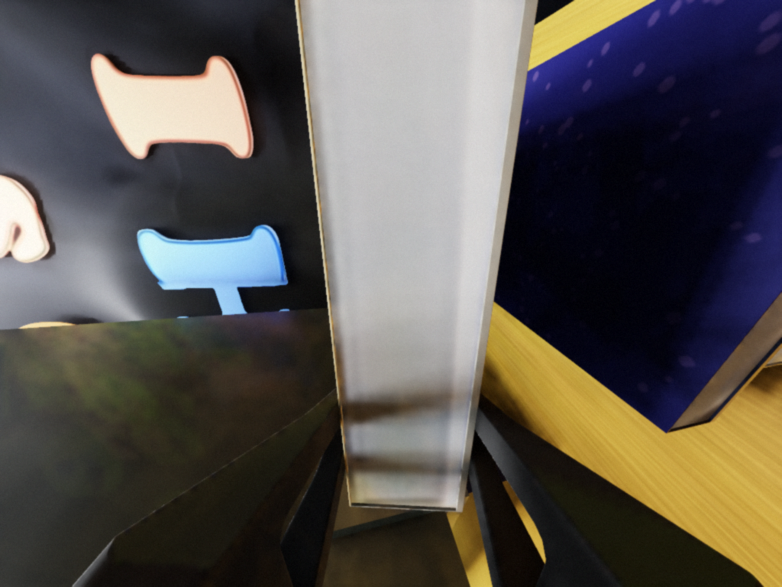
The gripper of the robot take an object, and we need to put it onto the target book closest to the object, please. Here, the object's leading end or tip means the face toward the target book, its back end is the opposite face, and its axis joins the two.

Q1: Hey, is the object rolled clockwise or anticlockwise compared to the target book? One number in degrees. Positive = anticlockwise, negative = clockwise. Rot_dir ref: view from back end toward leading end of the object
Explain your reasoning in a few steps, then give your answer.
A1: Across its leading end, its midline runs from (428, 338) to (440, 117)
Matched to the target book, that would run from (427, 333) to (441, 113)
So it's rolled about 6° anticlockwise
So: +6
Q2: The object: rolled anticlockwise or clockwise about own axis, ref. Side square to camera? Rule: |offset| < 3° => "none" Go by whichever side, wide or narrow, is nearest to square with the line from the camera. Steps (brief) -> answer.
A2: Across its leading end, its midline runs from (428, 338) to (440, 117)
Square to the camera, that would run from (430, 345) to (437, 124)
So it's rolled about 8° clockwise
So: Clockwise
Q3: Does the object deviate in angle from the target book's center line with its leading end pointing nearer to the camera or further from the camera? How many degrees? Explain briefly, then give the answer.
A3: If it were straight, the object would be seen about 68° from end-on
It's seen about 83° from end-on
Its back end leans 83 - 68 = 15° further from the camera, so its leading end points nearer to the camera
So: Nearer, 15°
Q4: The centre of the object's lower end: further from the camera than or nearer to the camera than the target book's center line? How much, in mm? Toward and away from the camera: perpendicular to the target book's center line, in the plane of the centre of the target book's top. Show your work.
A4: Leading end at (433, 245), target book at (515, 203)
Gap along the axis ≈ 69.7 mm
Pushed straight on, it lands at (509, 243)
Its miss has a component of 0.4 px further from the camera
Scale that way ≈ 0.83 px/mm
Offset = 0.4 / 0.83 = 0.5 mm
So: Further, 0.5 mm
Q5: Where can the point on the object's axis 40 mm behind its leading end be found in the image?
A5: (383, 245)
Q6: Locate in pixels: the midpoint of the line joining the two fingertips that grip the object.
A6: (405, 389)
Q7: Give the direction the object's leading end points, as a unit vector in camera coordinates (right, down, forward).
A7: [1.00, 0.01, -0.05]
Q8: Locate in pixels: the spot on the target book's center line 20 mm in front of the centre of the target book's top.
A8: (494, 202)
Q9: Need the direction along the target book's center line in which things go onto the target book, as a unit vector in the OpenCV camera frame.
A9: [0.98, -0.06, 0.21]
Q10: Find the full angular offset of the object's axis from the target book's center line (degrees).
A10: 15°
